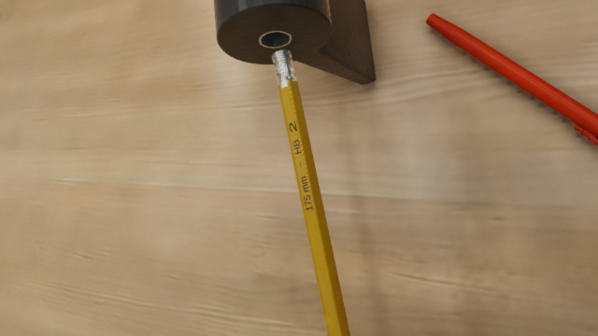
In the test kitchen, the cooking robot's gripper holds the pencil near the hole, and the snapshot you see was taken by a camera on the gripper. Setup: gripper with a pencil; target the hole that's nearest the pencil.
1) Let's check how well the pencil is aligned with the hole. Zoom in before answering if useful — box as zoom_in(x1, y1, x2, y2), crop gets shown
zoom_in(220, 0, 400, 180)
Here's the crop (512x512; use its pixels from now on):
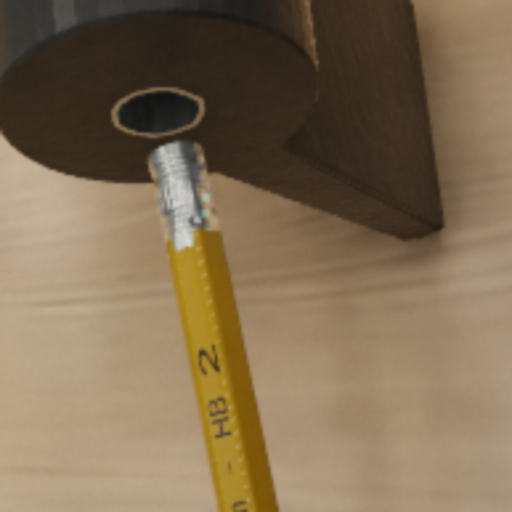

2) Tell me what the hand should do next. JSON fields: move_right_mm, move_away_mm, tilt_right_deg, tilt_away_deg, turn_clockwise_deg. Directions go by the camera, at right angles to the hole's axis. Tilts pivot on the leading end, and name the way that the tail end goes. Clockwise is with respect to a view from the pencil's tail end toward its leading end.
{"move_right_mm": -1.7, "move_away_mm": 5.6, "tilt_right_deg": -5, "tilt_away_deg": 0, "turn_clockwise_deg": 0}
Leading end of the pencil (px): [175, 155]
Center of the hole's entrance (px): [158, 113]
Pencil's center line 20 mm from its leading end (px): [204, 297]
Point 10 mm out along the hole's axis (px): [165, 180]
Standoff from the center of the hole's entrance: 9.2 mm
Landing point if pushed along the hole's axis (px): [168, 91]
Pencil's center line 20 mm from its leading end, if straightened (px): [190, 299]
